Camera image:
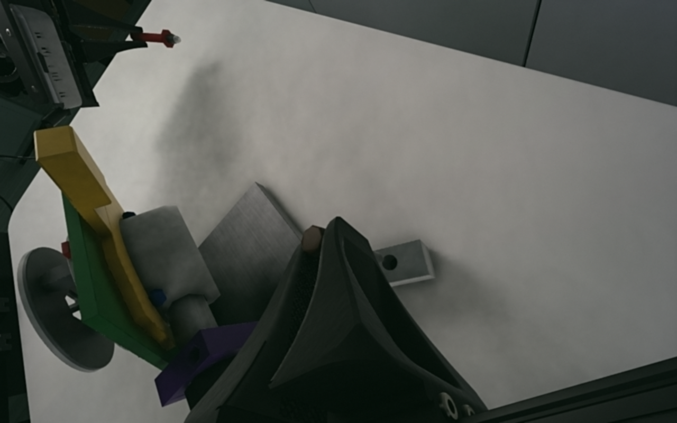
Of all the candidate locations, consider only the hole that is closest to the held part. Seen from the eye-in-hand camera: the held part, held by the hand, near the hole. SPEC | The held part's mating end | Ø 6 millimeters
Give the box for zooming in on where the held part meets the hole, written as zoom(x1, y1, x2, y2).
zoom(340, 220, 440, 320)
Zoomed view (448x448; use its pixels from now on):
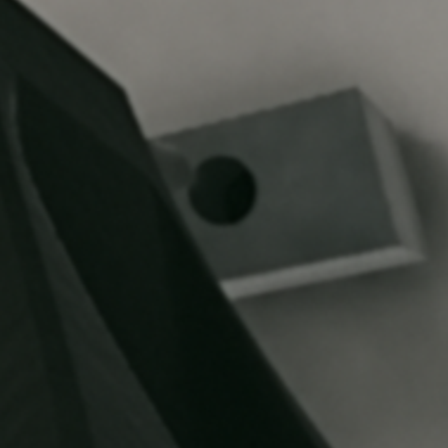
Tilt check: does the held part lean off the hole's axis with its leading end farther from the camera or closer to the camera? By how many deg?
closer, 12°
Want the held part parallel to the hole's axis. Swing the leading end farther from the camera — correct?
yes
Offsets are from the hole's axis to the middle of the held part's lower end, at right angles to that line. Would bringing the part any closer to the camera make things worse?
No
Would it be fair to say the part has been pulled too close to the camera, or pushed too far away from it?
pushed
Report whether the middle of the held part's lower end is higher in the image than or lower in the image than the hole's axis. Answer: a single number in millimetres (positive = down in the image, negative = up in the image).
-0.2
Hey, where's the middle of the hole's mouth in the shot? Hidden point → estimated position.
(221, 190)
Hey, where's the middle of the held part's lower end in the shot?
(189, 176)
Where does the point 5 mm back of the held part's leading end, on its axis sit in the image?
(170, 171)
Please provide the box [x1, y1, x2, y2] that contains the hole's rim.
[187, 155, 256, 226]
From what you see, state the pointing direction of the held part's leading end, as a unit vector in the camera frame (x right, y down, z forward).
[0.61, 0.27, 0.75]
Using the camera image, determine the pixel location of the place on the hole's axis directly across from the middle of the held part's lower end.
(200, 182)
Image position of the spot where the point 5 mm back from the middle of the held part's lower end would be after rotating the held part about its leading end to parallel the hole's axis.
(178, 172)
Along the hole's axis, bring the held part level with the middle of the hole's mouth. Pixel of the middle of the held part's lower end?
(211, 184)
